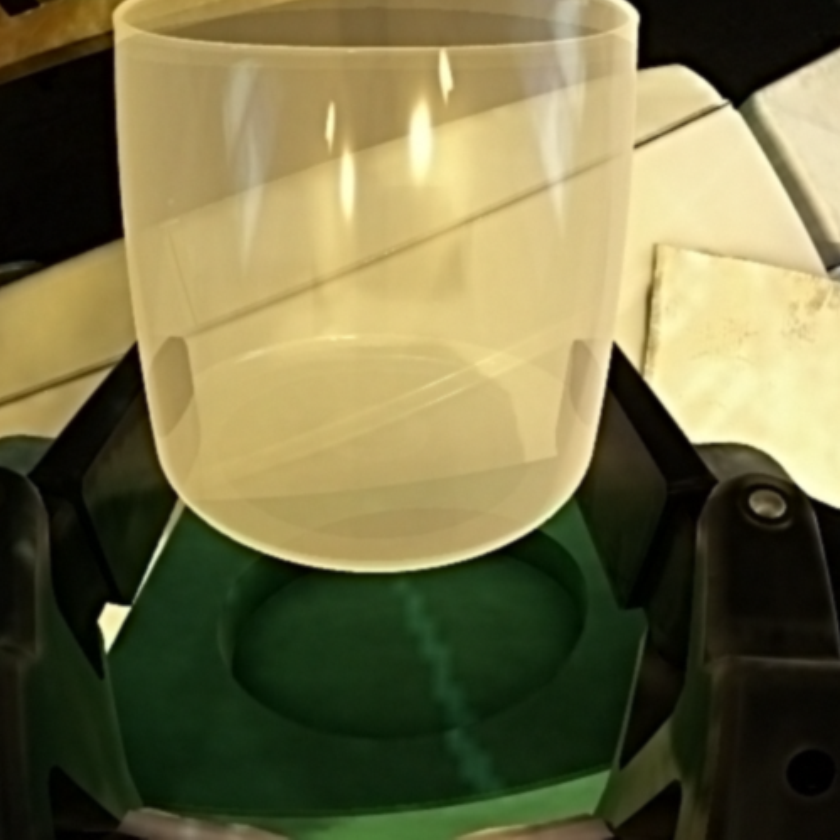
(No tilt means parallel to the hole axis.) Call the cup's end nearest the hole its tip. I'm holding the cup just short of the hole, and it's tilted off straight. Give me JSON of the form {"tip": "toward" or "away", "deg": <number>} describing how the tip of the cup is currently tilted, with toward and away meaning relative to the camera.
{"tip": "away", "deg": 8}
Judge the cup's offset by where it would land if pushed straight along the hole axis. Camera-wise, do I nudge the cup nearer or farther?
farther
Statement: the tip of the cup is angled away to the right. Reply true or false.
false
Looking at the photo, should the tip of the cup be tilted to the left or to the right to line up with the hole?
To the right.
